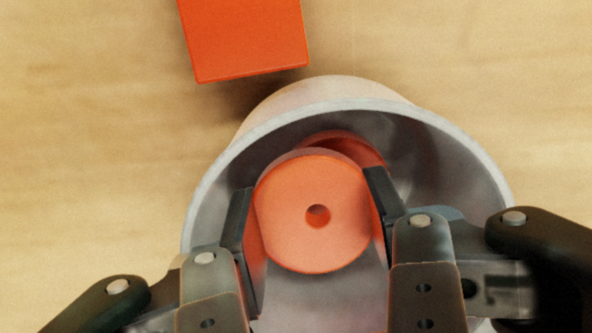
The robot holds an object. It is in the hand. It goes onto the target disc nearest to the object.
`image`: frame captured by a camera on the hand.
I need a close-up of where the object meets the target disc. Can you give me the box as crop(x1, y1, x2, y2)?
crop(200, 63, 470, 333)
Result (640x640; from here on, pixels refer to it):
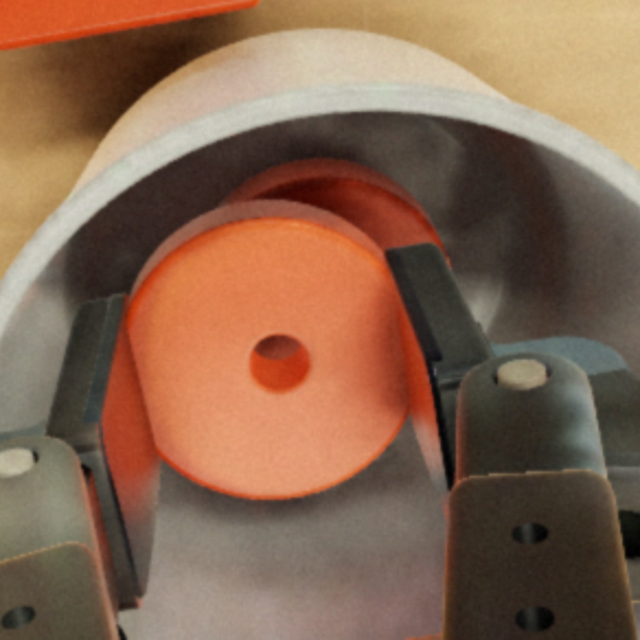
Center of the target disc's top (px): [322, 303]
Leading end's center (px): [267, 336]
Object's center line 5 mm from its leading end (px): [268, 350]
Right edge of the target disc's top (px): [455, 282]
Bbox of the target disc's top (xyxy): [189, 179, 455, 418]
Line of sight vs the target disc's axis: 25°
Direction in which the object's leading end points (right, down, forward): [0.00, -0.29, 0.96]
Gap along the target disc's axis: 14.2 mm
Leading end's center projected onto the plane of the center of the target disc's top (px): [262, 291]
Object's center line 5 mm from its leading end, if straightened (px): [269, 353]
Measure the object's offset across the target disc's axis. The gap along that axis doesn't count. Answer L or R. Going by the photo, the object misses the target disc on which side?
L
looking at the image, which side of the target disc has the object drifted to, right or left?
left
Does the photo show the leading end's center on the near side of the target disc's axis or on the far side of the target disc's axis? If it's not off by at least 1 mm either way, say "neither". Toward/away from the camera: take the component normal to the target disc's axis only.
Near side
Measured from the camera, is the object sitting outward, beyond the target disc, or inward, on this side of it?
Inward
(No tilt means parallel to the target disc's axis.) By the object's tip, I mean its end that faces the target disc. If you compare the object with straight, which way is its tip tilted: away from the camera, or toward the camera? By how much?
Away from the camera, 5 degrees
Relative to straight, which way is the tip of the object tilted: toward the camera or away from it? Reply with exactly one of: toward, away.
away
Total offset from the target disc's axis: 8.8 mm
